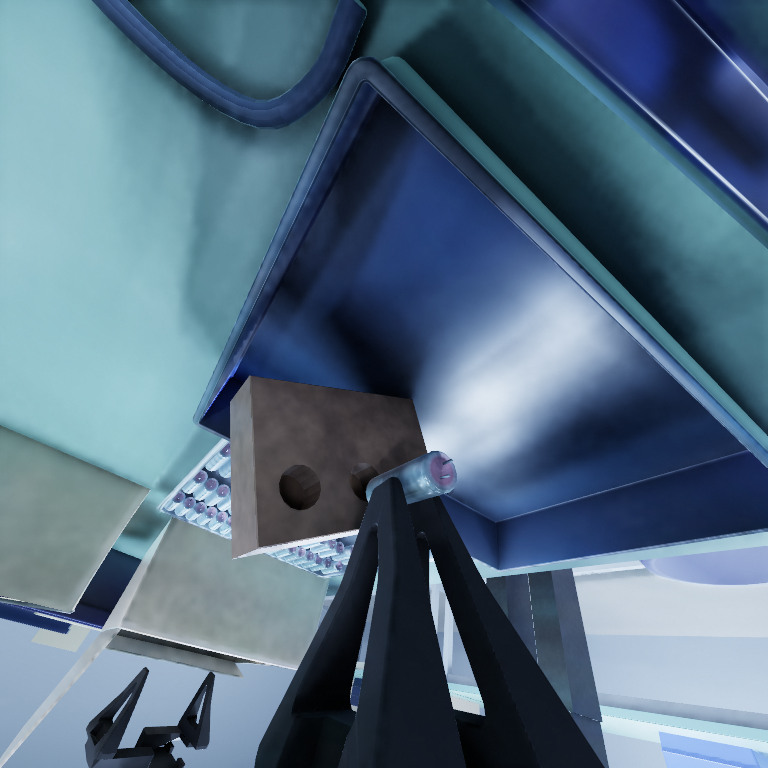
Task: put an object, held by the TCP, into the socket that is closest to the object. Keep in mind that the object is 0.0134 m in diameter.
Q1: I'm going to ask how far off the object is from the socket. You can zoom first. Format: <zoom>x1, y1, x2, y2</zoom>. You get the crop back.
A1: <zoom>300, 410, 500, 610</zoom>
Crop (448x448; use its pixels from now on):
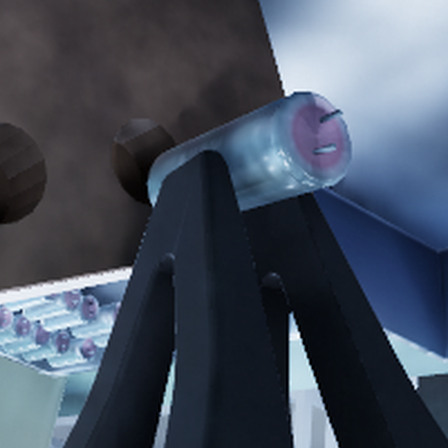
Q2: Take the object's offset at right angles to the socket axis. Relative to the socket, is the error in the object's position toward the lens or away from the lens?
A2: Toward the lens
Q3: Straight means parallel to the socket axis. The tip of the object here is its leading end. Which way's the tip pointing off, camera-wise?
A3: Away from the camera.
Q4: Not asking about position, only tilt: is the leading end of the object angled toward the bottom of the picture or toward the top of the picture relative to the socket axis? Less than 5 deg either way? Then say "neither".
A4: neither
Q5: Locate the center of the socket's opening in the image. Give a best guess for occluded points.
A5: (148, 160)
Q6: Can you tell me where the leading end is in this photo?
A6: (178, 187)
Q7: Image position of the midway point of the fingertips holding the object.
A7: (232, 172)
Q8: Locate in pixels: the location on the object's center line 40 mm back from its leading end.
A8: (315, 136)
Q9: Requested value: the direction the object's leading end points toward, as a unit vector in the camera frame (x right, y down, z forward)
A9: [-0.50, 0.43, 0.75]
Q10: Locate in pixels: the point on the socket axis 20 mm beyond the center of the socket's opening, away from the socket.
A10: (212, 130)
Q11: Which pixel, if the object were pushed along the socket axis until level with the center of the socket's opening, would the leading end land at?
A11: (145, 201)
